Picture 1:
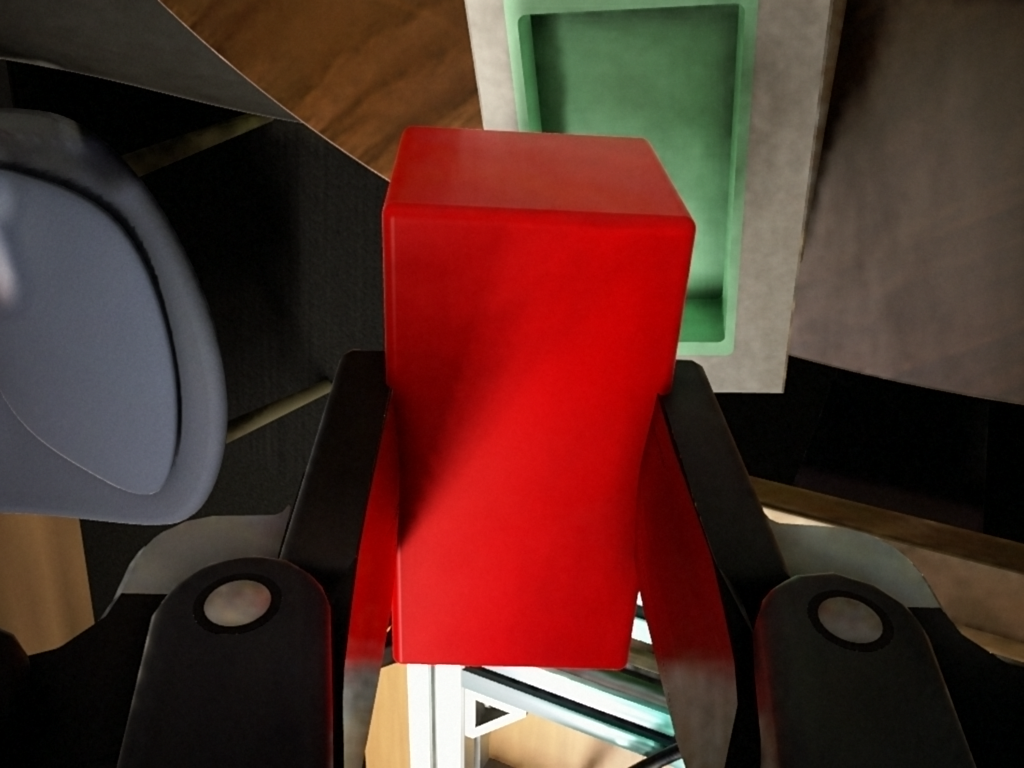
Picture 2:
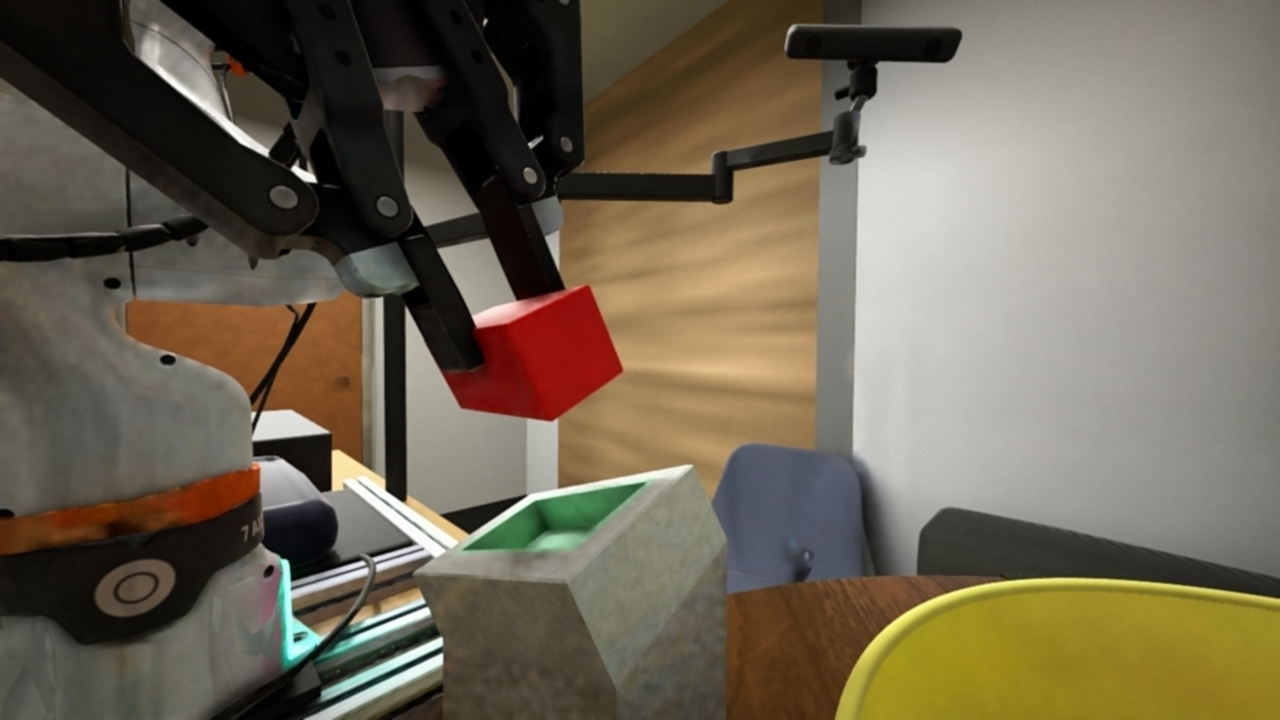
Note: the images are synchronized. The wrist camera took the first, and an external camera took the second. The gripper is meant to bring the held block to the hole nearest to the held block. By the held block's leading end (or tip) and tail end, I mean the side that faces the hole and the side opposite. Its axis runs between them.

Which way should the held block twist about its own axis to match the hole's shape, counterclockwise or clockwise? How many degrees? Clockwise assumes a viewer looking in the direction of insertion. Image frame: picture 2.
Counterclockwise, 9°
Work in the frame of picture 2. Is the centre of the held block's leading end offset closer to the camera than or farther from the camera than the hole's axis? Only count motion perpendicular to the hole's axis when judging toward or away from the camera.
Farther
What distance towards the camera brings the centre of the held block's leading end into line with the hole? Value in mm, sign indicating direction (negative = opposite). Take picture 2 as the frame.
7.3
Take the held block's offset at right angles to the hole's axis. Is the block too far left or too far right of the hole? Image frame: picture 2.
right
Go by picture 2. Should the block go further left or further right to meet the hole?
left
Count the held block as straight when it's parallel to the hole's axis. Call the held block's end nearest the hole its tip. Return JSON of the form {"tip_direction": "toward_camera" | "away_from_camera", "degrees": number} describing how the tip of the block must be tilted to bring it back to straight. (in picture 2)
{"tip_direction": "toward_camera", "degrees": 17}
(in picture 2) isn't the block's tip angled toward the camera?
no
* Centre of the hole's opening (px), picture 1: [633, 199]
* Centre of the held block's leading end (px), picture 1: [515, 351]
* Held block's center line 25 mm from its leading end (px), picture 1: [520, 458]
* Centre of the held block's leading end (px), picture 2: [536, 392]
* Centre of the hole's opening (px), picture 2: [548, 518]
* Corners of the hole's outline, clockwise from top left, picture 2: [460, 550], [534, 500], [648, 481], [571, 546]
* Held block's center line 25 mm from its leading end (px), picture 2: [503, 323]
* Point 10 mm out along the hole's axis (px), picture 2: [535, 488]
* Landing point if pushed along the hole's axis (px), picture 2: [582, 493]
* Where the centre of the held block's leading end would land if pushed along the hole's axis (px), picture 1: [543, 198]
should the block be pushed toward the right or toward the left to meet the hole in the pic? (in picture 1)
toward the right
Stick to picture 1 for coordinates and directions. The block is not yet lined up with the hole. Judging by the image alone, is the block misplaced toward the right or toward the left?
Toward the left
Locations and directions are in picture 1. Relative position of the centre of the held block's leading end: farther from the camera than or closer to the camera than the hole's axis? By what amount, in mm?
Farther, 1.7 mm
